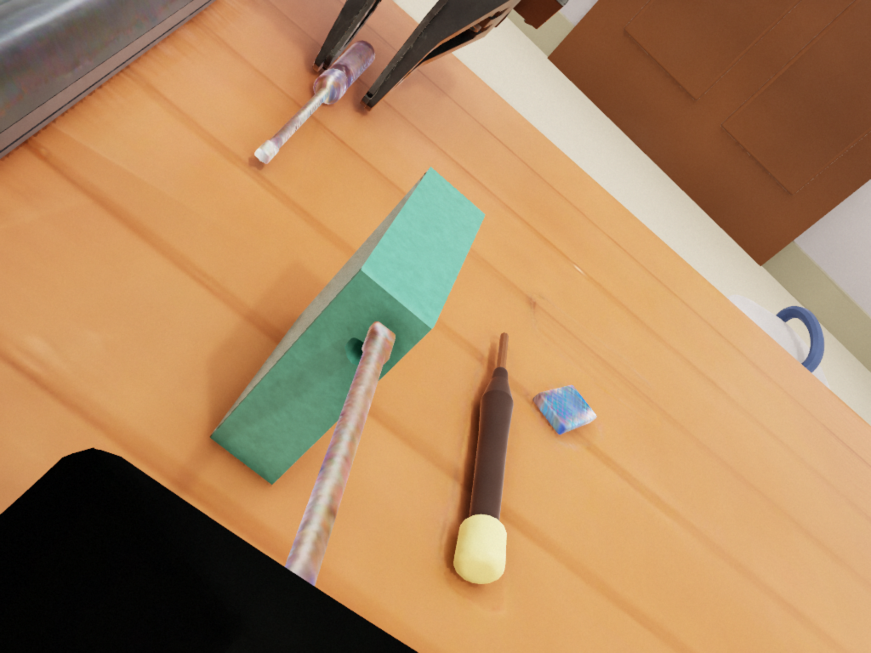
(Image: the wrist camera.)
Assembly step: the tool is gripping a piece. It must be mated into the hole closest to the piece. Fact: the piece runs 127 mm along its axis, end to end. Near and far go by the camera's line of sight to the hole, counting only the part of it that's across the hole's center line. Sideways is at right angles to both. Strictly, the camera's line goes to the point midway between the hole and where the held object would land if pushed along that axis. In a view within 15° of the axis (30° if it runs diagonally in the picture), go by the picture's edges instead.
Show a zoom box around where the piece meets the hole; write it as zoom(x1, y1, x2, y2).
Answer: zoom(290, 220, 480, 410)
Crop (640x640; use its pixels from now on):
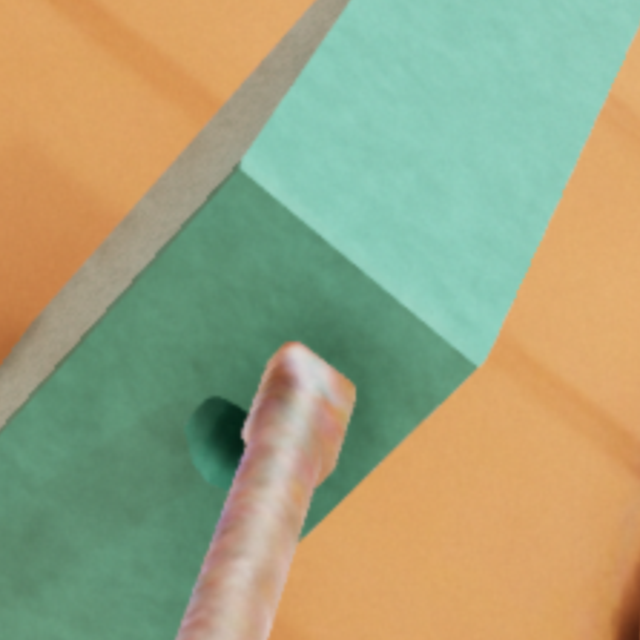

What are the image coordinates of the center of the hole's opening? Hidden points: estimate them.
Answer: (235, 452)

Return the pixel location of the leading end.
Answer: (313, 374)

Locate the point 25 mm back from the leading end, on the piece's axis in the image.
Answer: (240, 592)

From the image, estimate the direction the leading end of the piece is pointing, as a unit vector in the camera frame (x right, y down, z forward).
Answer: [0.09, -0.42, 0.90]

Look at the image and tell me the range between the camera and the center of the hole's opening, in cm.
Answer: 17.3 cm

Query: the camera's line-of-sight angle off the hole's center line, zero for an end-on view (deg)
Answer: 37°

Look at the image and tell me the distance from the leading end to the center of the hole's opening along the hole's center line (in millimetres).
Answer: 4 mm

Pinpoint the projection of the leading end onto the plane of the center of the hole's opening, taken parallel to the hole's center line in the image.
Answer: (331, 343)

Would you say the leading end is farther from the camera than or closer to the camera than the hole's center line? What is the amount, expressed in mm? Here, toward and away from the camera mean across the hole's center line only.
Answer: closer, 10 mm

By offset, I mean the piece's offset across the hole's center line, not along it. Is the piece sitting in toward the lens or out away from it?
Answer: in

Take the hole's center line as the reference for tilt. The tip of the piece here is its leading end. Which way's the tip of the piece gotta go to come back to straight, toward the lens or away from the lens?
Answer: Toward

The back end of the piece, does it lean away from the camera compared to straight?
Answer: No

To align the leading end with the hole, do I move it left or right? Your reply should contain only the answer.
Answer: left

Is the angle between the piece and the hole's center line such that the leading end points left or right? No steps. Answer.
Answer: left

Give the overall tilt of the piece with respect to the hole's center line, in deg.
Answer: 10°
